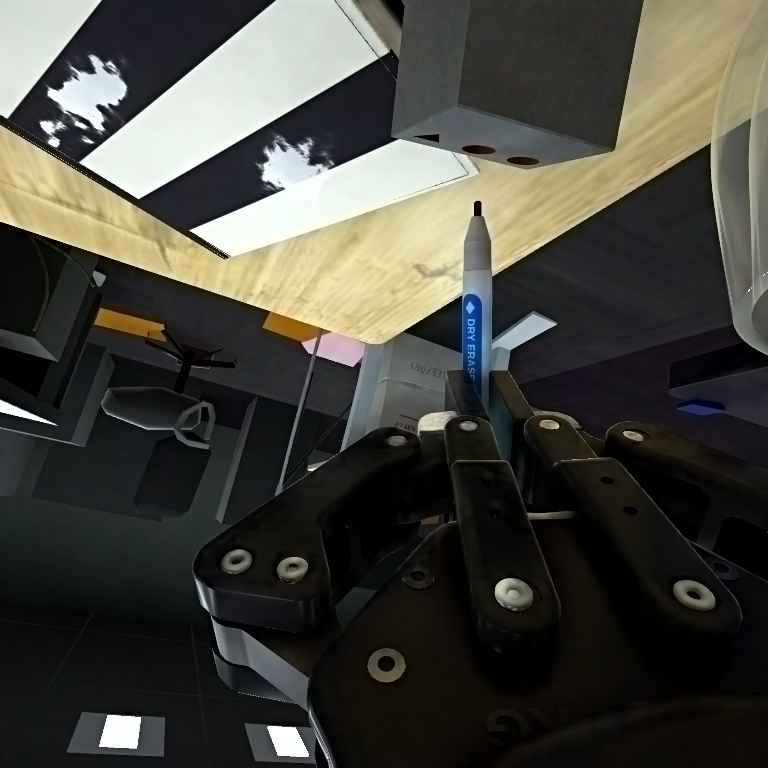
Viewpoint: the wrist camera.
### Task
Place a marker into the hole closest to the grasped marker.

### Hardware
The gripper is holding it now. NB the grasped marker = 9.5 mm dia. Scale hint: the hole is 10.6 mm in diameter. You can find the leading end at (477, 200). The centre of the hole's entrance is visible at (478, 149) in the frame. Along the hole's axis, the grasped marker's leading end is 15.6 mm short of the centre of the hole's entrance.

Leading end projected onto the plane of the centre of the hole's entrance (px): (485, 148)
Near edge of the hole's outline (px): (479, 145)

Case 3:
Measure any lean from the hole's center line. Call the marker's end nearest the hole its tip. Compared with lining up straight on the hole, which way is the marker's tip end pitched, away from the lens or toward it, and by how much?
Away from the lens, 4°

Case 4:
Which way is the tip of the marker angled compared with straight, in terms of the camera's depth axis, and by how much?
Away from the camera, 4°

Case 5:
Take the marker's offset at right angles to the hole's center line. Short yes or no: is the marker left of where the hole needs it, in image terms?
No

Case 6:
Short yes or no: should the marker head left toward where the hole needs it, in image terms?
Yes
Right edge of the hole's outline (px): (495, 151)
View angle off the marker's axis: 77 degrees
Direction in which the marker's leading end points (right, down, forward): [-0.02, -0.99, -0.12]

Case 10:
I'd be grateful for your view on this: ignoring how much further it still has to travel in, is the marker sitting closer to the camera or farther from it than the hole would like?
closer
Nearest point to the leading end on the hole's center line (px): (471, 201)

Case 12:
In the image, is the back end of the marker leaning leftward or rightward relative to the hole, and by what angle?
Rightward, 8°
